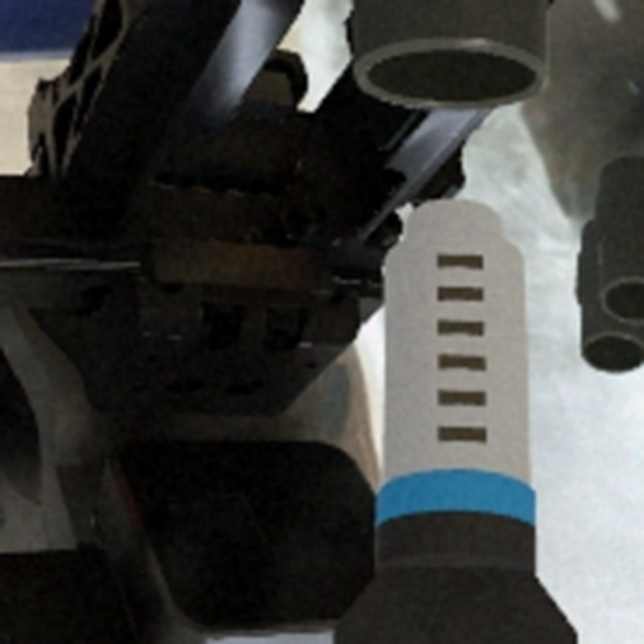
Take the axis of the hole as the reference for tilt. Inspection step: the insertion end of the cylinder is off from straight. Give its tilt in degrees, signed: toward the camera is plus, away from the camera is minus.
-17°
